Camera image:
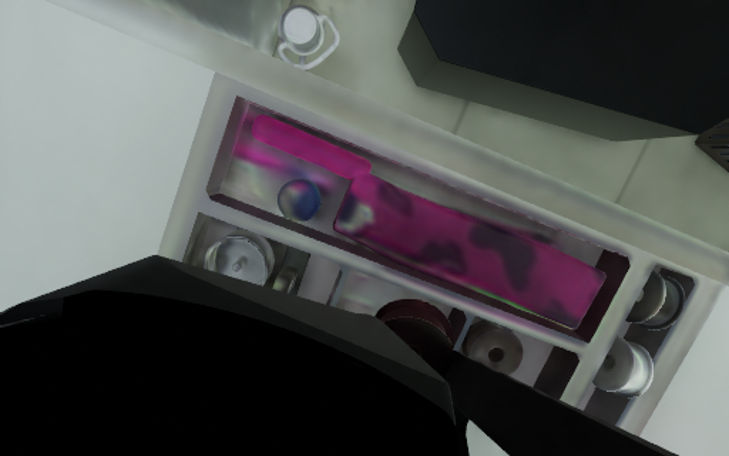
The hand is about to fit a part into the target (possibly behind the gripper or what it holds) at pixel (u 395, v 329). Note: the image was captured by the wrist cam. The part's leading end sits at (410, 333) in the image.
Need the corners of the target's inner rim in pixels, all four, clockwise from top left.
(350, 268), (470, 313), (436, 385), (319, 345)

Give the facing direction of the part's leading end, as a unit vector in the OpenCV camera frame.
[0.17, -0.35, 0.92]

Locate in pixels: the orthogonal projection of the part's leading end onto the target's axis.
(409, 382)

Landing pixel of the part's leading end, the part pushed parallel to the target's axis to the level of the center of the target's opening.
(395, 291)

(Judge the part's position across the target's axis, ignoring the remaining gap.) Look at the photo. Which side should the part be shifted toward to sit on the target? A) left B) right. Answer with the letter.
A

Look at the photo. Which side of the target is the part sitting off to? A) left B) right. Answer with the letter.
B

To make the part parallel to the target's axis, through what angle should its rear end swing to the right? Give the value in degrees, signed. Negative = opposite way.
15

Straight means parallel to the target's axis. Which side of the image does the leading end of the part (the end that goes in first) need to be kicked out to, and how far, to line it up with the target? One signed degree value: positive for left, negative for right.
15°

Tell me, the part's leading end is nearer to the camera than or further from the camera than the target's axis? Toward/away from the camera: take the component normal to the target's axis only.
nearer

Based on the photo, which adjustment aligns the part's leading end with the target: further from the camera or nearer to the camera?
further

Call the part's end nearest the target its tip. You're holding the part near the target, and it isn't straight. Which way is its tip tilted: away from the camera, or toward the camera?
toward
